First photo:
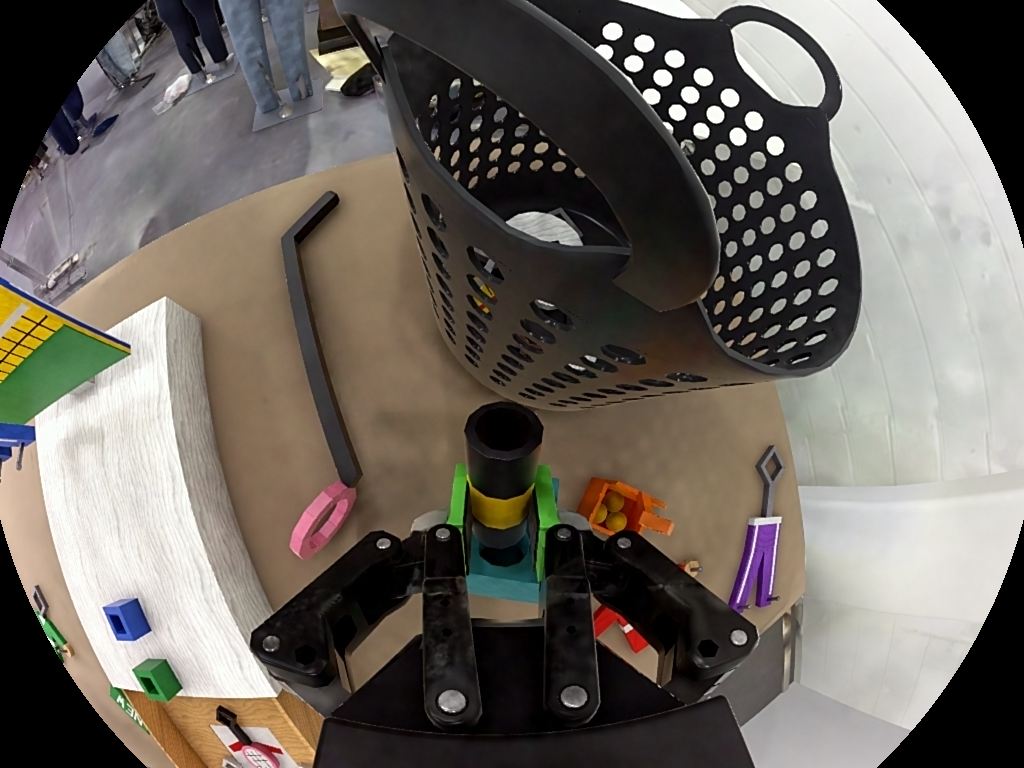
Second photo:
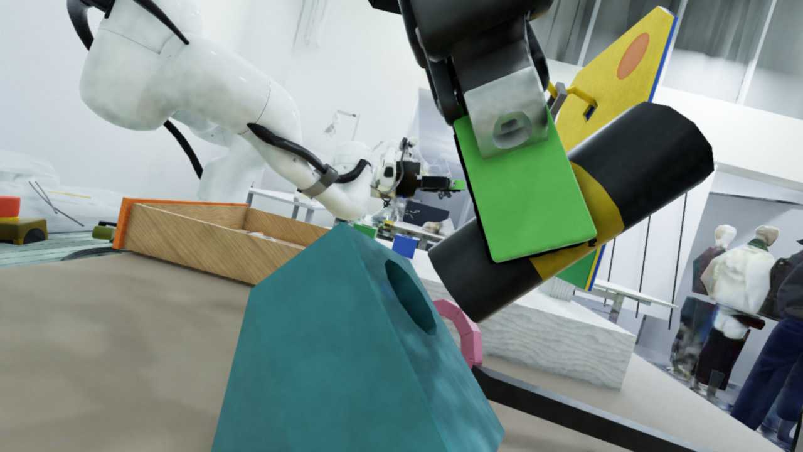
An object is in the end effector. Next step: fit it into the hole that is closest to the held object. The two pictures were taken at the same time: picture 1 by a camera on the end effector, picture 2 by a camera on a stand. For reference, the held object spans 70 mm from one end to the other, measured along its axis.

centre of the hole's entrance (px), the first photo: (502, 542)
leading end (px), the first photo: (498, 524)
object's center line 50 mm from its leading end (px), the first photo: (502, 464)
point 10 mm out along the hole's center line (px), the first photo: (503, 533)
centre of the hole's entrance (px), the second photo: (411, 295)
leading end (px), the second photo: (452, 285)
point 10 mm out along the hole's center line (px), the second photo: (437, 278)
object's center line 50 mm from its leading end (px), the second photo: (598, 187)
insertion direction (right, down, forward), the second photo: [-0.80, 0.57, 0.17]
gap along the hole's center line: 12.3 mm
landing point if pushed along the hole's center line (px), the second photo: (420, 306)
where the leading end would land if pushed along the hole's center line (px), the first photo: (498, 535)

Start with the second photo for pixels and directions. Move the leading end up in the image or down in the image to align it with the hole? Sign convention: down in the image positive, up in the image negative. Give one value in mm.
-4.2

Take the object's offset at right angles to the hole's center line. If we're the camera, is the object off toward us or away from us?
away from us

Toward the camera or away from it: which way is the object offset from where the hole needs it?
Away

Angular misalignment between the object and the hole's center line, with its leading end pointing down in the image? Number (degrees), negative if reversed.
1
